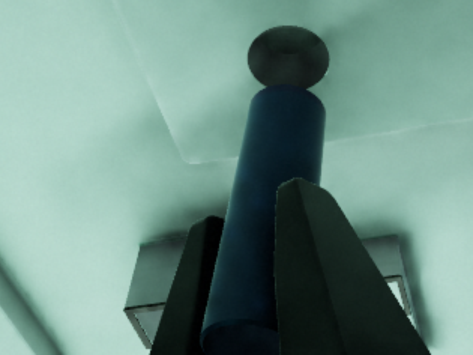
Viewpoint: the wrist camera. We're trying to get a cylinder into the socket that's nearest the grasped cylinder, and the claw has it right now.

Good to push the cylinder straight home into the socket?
No. Tilt the cylinder's tail end 4° right and 5° to the near side, pivoting on its leading end. Move the cylinder 7.6 mm to the near side. Then push it straight in.
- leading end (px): (287, 111)
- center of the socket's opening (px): (288, 60)
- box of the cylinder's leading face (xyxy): [249, 82, 326, 138]
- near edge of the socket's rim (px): (289, 25)
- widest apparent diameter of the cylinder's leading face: 77 px
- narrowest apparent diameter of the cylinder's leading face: 55 px
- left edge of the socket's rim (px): (247, 58)
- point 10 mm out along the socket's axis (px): (287, 90)
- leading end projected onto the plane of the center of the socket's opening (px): (288, 88)
